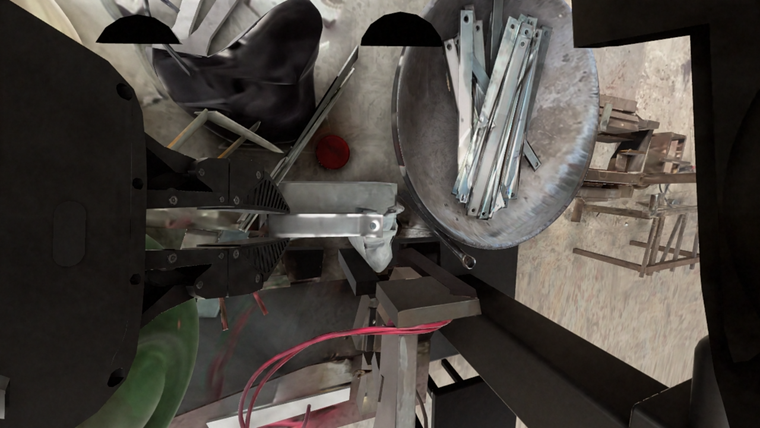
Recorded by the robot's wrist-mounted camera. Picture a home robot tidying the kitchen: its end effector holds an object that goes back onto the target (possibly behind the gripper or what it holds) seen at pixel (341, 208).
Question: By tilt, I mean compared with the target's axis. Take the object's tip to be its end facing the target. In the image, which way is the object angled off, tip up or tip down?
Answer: Tip down
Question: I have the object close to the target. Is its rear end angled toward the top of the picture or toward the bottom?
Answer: Top
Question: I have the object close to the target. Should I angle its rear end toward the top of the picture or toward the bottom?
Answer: Bottom
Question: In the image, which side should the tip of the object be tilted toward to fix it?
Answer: Right
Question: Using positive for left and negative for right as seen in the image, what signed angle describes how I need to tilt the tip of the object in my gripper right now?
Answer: -2.5°
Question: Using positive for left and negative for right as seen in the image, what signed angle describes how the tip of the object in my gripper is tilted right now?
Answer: 2.5°
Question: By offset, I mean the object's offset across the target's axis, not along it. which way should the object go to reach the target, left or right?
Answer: right
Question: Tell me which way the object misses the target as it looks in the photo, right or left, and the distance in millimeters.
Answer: Left, 21.1 millimeters
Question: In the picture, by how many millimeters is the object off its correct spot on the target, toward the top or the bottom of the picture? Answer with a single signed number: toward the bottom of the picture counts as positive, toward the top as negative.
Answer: +10.7 mm
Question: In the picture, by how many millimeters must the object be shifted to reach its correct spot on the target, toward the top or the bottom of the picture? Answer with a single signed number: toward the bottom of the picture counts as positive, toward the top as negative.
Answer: -10.7 mm
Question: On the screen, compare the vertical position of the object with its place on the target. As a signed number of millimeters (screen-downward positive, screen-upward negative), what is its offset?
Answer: +10.7 mm
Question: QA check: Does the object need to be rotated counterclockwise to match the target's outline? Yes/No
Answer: Yes
